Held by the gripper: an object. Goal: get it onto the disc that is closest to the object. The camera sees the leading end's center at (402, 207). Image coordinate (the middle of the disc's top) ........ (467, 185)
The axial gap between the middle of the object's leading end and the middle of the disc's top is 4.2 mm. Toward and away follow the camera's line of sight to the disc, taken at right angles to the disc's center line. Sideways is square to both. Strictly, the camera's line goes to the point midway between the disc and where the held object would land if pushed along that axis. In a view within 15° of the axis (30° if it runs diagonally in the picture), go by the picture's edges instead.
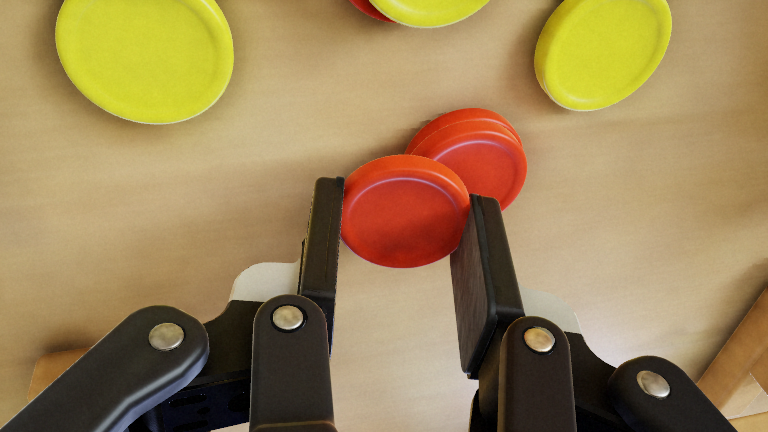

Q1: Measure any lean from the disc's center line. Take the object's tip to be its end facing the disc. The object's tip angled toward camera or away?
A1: away
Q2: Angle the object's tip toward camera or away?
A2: toward
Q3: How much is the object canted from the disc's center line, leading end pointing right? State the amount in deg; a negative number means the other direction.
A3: 11.8
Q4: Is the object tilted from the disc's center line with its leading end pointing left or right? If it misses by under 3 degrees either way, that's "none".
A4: right
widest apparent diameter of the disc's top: 129 px
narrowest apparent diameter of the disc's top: 92 px
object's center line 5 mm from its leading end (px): (402, 221)
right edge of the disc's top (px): (528, 158)
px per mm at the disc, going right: 4.1
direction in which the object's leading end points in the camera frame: [0.01, -0.66, 0.75]
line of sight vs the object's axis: 40.7 degrees
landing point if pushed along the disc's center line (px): (398, 196)
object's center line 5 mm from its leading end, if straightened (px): (407, 221)
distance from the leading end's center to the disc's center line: 0.0177 m
